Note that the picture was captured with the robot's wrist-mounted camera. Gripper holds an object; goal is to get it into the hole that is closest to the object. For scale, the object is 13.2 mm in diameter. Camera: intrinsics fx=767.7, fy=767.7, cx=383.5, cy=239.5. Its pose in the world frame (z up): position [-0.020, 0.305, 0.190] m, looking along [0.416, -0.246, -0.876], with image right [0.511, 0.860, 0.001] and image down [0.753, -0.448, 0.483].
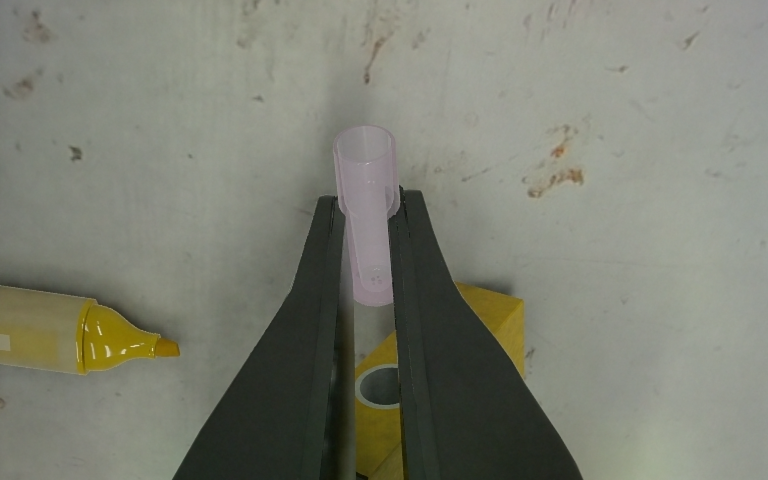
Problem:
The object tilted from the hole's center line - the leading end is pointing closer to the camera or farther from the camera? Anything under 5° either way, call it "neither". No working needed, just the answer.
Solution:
Farther

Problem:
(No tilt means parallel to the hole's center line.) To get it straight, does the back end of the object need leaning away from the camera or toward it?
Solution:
Away from the camera

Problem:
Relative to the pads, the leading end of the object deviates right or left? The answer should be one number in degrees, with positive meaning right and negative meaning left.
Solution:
0

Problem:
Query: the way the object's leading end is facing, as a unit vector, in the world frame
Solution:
[0.85, -0.44, -0.30]

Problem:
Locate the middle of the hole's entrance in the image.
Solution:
x=388, y=385

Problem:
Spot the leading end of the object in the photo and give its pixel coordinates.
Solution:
x=376, y=283

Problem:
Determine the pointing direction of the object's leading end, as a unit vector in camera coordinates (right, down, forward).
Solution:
[0.05, 0.69, 0.72]

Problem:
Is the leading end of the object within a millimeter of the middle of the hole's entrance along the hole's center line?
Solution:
No

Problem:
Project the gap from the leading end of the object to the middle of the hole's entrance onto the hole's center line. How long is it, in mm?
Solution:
29 mm

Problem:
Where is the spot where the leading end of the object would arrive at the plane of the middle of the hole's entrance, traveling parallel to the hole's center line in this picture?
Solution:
x=388, y=385

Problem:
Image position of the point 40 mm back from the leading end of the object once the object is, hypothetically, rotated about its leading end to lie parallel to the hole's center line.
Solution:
x=357, y=112
